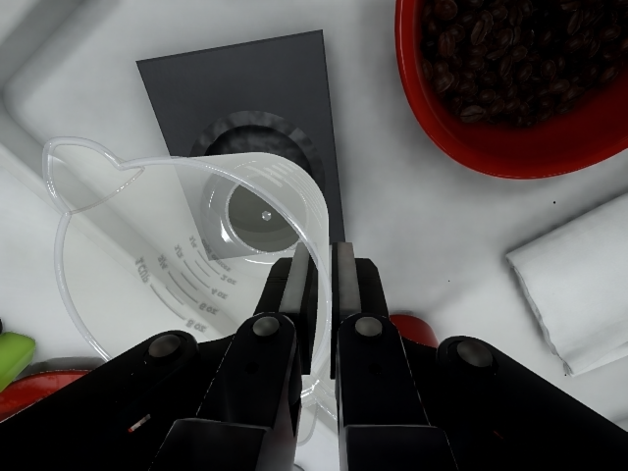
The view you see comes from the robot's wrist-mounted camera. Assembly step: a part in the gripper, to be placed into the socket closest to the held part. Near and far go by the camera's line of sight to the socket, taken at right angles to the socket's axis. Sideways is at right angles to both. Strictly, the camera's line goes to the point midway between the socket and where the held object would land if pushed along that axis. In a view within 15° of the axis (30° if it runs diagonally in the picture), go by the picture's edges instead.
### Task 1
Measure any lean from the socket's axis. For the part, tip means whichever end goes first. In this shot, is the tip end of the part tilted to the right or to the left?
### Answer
It's tilted to the right.
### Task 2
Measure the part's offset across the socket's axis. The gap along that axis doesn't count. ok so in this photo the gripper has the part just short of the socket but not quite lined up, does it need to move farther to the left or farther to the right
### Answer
farther to the left
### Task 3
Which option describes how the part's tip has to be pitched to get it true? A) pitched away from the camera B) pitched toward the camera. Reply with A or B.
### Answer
B
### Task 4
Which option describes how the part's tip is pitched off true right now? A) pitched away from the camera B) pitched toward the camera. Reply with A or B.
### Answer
A
